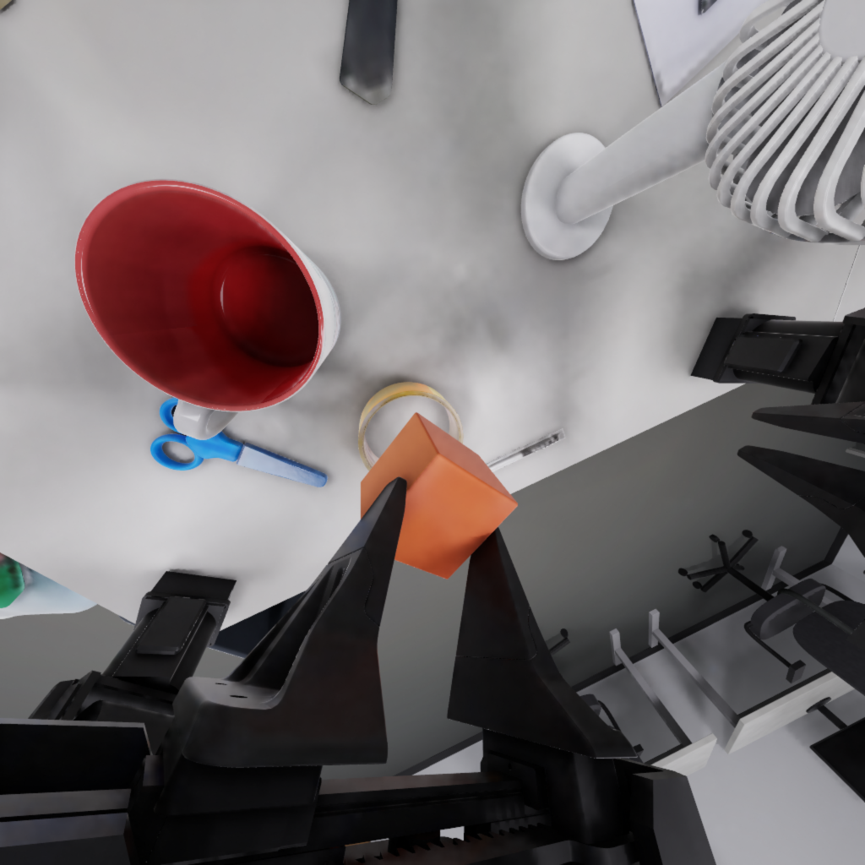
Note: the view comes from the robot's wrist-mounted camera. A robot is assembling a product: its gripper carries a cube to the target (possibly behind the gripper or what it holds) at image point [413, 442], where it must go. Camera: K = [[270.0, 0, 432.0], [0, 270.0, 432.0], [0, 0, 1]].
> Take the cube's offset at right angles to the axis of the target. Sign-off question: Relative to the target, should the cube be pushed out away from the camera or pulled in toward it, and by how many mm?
Out away from the camera, 16.1 mm
